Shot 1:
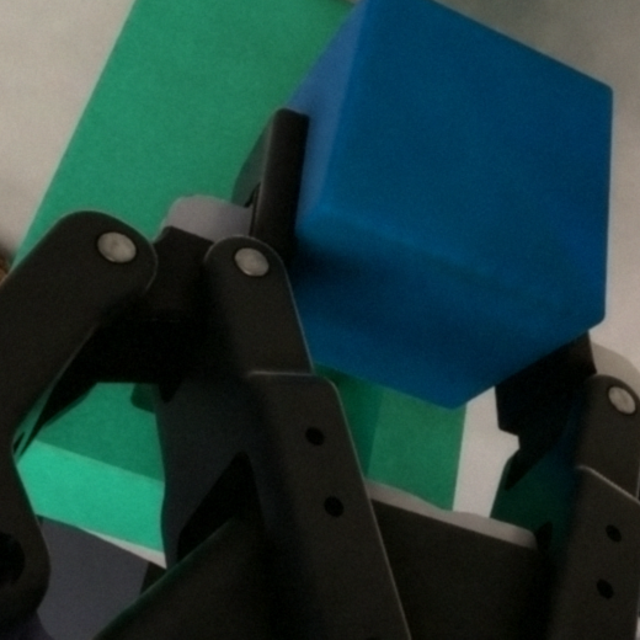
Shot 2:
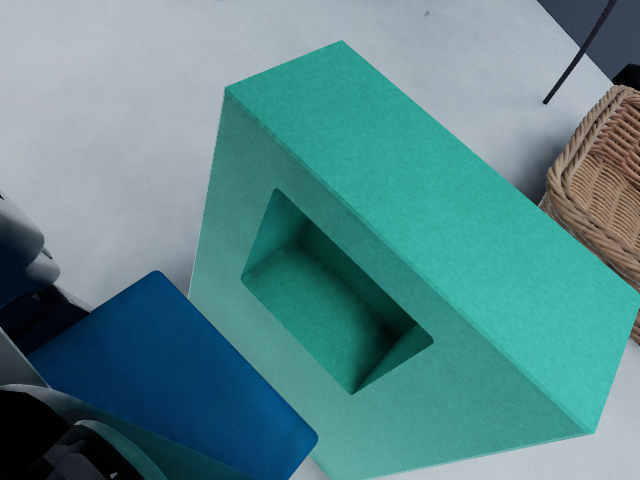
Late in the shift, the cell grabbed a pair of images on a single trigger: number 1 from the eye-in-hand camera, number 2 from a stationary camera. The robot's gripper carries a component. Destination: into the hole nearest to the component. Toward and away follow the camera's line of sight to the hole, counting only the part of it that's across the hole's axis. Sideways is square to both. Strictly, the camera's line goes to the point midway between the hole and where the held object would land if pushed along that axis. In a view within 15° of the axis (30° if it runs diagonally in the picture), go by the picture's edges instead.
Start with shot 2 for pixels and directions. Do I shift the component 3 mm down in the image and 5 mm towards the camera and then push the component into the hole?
Yes. It's already straight, so go ahead.
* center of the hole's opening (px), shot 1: (280, 333)
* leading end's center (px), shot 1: (361, 260)
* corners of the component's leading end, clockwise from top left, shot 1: (274, 116), (480, 204), (454, 414), (213, 329)
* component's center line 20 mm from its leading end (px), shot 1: (406, 216)
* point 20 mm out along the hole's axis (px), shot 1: (317, 299)
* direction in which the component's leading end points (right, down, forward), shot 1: [-0.46, 0.47, 0.76]
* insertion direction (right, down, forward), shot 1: [-0.47, 0.47, 0.74]
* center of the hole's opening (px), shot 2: (318, 304)
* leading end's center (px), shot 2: (221, 380)
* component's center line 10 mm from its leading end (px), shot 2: (189, 410)
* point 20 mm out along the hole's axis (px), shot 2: (268, 350)
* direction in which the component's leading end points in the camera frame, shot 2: [0.62, -0.51, 0.59]
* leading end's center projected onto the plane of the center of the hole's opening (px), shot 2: (305, 304)
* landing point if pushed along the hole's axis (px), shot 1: (298, 318)
